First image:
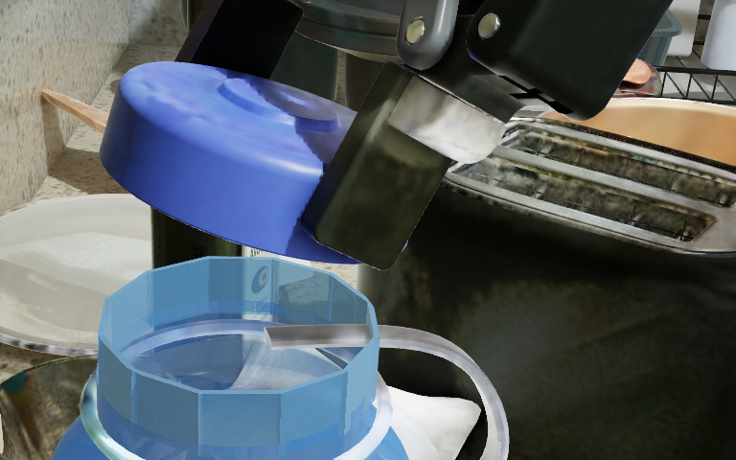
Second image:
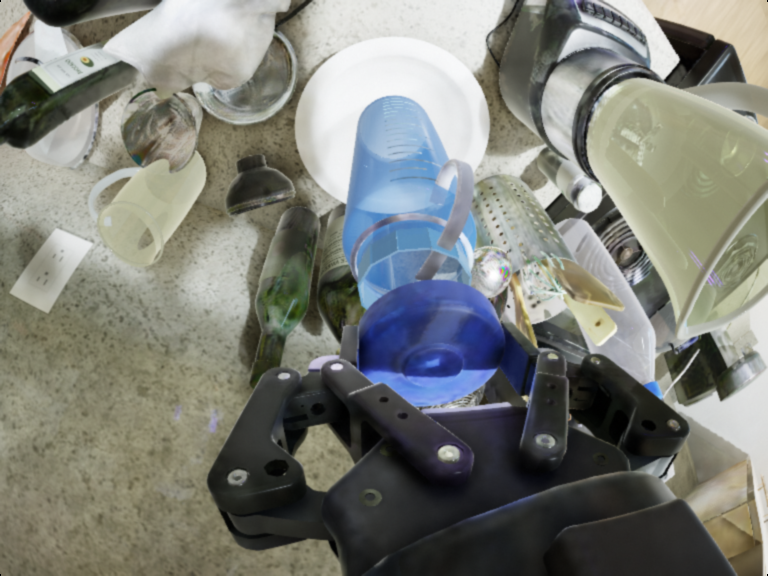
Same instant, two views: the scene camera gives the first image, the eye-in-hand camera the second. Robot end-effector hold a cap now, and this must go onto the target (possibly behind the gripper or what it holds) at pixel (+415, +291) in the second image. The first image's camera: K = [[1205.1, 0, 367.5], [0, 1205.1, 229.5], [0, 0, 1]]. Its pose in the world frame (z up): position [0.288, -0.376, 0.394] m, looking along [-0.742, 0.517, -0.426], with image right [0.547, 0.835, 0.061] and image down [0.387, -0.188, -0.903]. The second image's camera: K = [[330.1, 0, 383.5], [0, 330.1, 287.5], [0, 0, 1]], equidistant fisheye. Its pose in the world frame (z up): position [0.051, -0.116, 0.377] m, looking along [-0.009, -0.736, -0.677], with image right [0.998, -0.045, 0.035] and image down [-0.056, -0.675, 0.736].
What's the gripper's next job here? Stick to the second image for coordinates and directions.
Swing the cap's back end 3° to the left and 14° further from the camera, pivoting on its leading end. Move the cap 4.1 mm to the left and 1.0 mm further from the camera. Then guide it straight on.

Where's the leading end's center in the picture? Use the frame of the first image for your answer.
(256, 197)

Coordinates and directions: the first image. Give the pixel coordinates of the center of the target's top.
(239, 317)

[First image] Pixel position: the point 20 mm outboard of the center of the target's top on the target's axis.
(241, 242)

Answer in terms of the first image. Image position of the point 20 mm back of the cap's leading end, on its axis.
(278, 113)

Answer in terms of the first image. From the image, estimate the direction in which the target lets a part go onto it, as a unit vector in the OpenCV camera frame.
[-0.06, 0.90, 0.43]

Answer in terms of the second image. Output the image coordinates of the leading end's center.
(428, 336)

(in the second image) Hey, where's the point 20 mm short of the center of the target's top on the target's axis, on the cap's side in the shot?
(418, 319)

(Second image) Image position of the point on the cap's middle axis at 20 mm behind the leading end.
(434, 364)

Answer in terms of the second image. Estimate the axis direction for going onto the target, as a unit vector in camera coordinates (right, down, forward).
[-0.03, -0.74, 0.68]

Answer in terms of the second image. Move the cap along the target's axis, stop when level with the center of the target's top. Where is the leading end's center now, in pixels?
(422, 289)

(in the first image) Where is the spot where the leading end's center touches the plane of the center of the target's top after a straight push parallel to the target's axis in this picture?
(253, 323)

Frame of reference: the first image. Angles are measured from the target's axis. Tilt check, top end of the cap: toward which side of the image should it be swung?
Left
